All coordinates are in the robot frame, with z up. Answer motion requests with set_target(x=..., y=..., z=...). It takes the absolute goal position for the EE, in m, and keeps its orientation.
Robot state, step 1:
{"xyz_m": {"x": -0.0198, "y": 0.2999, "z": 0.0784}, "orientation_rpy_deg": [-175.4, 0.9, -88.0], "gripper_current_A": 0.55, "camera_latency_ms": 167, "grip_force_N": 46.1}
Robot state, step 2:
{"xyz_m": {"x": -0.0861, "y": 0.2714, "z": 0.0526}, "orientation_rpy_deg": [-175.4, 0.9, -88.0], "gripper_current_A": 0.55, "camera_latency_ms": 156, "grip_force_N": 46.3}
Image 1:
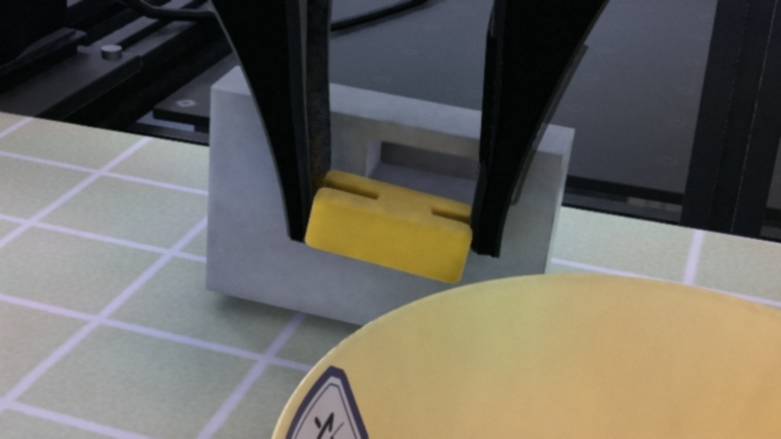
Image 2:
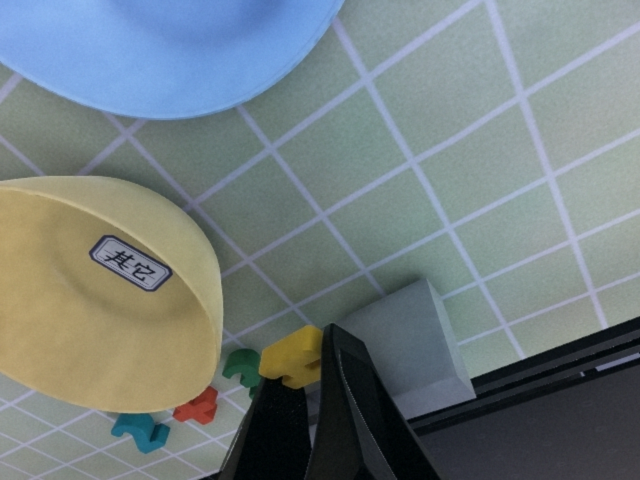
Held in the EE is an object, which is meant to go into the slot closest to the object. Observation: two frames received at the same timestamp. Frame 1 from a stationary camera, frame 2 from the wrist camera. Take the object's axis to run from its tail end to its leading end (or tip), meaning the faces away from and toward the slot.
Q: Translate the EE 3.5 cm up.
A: set_target(x=-0.0861, y=0.2714, z=0.0876)

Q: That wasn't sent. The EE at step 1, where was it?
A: {"x": -0.0198, "y": 0.2999, "z": 0.0784}

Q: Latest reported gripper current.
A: 0.55 A
